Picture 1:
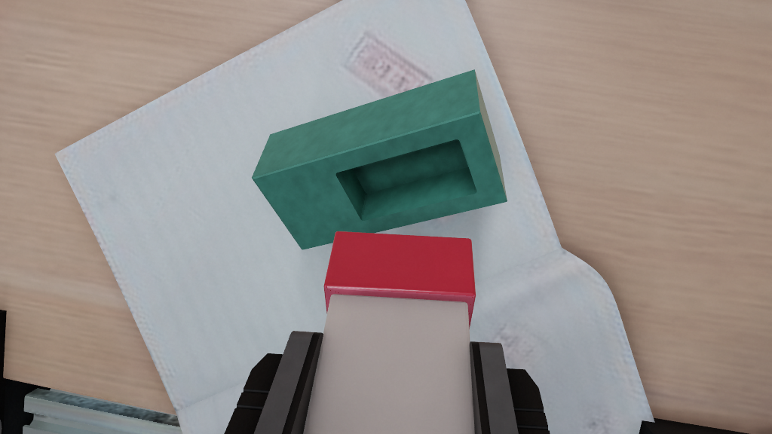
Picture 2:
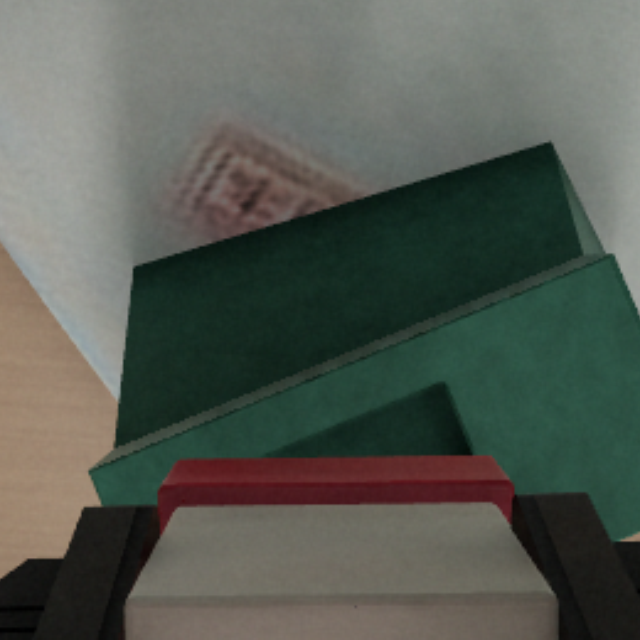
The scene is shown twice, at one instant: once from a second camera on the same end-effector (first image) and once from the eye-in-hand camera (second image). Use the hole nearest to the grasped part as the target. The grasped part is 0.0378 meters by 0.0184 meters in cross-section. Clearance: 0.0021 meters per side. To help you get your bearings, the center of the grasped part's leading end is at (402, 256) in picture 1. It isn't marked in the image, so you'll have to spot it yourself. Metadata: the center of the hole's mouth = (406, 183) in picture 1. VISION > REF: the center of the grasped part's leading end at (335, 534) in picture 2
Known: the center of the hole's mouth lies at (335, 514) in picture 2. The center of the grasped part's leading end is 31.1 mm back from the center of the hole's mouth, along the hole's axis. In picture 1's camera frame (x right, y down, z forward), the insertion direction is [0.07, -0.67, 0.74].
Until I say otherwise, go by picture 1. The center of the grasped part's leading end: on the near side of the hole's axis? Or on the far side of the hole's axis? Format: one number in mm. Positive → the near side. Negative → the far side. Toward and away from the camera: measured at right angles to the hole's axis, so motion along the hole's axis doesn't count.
-2.3
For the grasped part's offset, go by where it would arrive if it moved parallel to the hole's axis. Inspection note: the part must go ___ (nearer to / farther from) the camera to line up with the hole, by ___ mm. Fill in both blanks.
Nearer to, 2.3 mm
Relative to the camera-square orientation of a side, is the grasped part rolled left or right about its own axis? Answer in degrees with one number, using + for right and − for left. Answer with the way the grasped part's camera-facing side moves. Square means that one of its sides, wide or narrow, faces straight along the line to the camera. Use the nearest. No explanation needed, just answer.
-1
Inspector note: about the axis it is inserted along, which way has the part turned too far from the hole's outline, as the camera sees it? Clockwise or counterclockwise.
clockwise
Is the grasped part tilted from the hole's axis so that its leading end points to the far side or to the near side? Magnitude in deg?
1° to the far side
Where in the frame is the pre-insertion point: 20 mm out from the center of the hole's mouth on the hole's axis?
(403, 224)
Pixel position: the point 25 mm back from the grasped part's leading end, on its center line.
(397, 327)
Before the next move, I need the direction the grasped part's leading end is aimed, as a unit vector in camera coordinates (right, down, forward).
[0.07, -0.66, 0.75]
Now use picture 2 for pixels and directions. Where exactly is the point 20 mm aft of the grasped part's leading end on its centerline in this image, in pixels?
(337, 569)
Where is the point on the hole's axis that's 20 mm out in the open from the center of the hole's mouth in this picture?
(336, 538)
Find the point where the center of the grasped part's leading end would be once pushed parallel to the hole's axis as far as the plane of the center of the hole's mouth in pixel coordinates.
(335, 497)
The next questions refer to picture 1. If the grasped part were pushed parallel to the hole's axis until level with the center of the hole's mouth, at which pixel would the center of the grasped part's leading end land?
(406, 188)
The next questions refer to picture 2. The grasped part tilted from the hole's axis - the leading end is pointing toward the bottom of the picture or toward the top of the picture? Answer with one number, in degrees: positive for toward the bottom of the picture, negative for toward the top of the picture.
-1
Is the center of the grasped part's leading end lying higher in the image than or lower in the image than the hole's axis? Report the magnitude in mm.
2.3 mm higher
